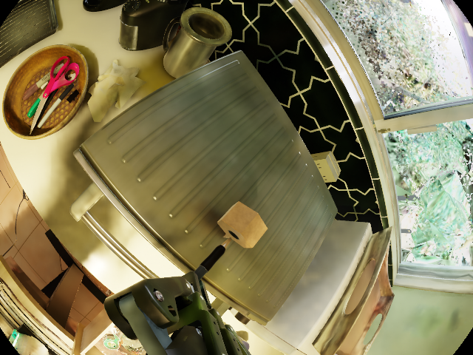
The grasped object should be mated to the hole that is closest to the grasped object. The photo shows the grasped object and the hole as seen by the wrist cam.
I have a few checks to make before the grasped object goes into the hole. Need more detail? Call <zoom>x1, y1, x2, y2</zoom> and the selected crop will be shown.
<zoom>180, 200, 280, 300</zoom>
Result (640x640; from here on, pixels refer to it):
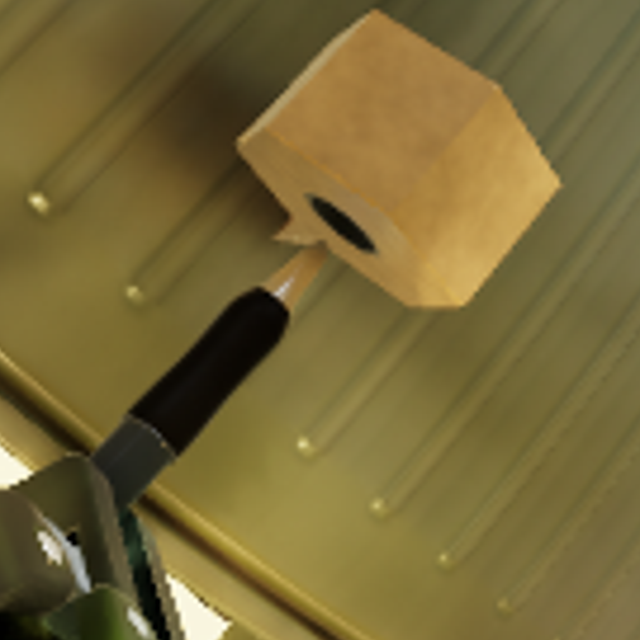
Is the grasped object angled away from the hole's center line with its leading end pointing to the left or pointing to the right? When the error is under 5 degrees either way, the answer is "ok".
ok
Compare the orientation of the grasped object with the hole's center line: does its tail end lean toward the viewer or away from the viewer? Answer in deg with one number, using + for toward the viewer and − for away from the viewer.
+19.6
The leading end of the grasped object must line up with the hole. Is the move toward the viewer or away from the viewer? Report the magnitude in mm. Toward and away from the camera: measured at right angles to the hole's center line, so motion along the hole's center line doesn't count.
Unclear from this view: somewhere between 15.0 mm toward and 0.0 mm. I'd look again from closer, or from another side.
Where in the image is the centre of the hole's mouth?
(342, 225)
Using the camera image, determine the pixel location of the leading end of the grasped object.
(323, 244)
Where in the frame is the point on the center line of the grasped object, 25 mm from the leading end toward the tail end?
(237, 341)
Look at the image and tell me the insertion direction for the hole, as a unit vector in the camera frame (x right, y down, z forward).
[0.63, -0.64, 0.44]
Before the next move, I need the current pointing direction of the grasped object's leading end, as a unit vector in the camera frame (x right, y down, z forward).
[0.54, -0.45, 0.71]
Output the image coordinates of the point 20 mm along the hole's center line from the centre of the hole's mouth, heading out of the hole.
(265, 310)
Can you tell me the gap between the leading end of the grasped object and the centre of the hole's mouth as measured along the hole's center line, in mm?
4.2
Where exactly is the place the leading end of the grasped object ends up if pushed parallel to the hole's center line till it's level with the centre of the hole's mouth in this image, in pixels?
(339, 227)
